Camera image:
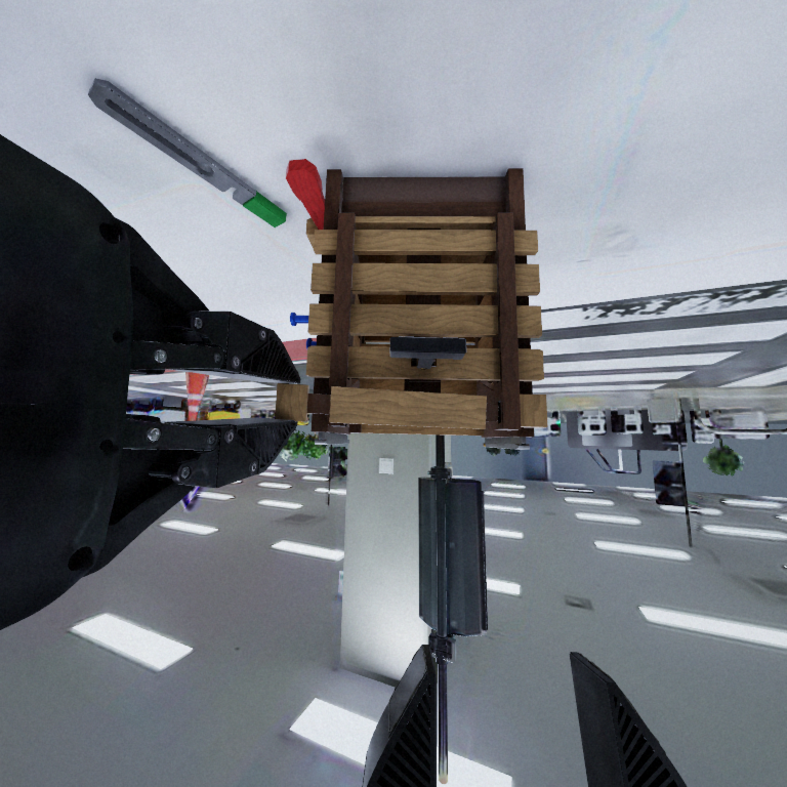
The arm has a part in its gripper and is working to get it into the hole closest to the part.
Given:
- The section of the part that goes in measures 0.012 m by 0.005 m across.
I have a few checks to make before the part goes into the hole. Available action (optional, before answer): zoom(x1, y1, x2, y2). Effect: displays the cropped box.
zoom(430, 390, 540, 500)
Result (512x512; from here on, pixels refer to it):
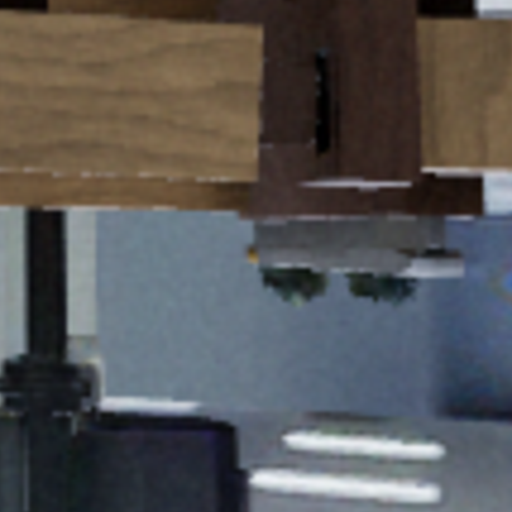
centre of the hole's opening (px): [321, 102]
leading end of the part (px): [312, 105]
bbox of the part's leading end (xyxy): [303, 66, 321, 145]
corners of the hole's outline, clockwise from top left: [314, 55], [326, 50], [328, 150], [317, 152]
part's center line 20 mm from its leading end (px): [182, 99]
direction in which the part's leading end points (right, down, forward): [0.98, 0.06, 0.18]
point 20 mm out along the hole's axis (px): [184, 99]
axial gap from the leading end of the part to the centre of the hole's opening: 2.1 mm
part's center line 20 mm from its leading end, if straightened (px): [173, 102]
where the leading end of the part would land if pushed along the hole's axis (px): [326, 106]
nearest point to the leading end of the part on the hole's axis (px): [307, 101]
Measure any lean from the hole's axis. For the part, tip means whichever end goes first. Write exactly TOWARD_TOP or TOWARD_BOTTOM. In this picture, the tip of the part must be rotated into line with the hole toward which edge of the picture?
TOWARD_TOP
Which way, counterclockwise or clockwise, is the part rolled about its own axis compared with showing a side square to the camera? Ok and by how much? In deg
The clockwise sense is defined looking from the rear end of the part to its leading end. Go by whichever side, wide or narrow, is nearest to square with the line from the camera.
0°
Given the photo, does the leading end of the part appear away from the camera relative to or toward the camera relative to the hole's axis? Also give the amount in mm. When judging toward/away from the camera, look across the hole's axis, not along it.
Unclear from this view: somewhere between 10.0 mm toward and 1.0 mm away. A closer look or another angle would help.
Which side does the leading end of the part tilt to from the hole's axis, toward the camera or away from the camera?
away
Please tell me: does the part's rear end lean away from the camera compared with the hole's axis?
no
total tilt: 12°
